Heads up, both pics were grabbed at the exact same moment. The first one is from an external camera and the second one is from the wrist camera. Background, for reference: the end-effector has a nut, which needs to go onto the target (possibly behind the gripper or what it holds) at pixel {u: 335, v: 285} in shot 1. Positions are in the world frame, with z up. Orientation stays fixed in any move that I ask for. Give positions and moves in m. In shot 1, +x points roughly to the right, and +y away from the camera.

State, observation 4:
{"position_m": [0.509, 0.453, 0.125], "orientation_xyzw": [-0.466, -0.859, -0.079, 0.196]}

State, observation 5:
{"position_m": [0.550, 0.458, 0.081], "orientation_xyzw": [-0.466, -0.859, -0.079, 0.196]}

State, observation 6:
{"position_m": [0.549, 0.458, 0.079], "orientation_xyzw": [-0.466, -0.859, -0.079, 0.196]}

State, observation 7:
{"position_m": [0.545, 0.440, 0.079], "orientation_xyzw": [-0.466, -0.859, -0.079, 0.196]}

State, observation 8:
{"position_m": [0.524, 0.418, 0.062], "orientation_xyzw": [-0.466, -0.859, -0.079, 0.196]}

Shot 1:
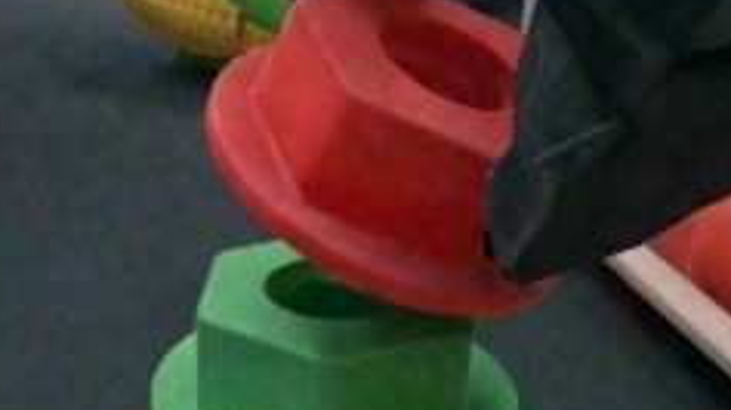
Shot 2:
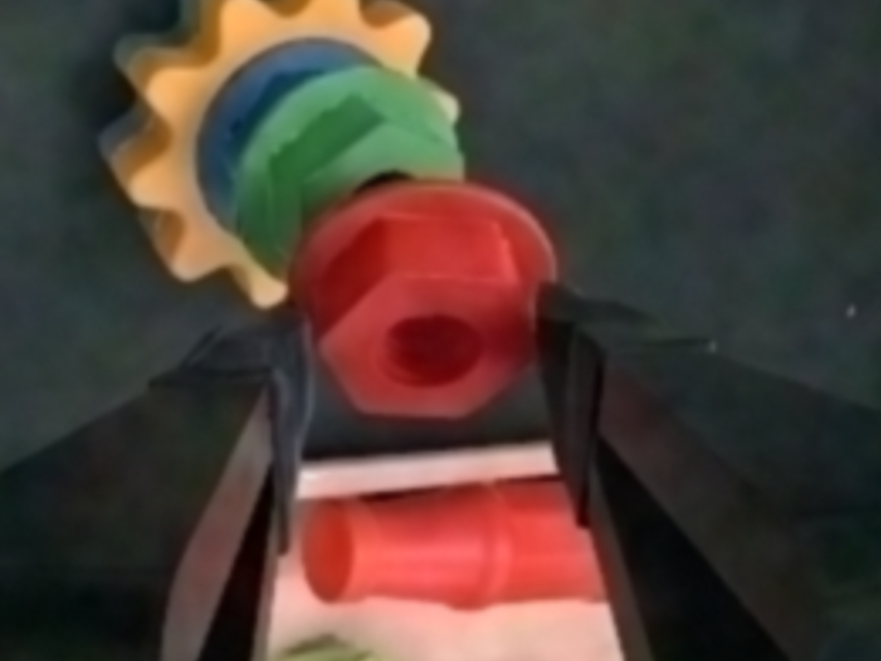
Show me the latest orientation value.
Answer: [-0.466, -0.859, -0.079, 0.196]
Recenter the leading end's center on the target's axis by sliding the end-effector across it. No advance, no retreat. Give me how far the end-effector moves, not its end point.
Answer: [-0.004, -0.003, 0.000]
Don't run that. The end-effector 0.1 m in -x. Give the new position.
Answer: [0.424, 0.418, 0.062]
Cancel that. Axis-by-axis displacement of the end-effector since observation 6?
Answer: [-0.025, -0.040, -0.017]
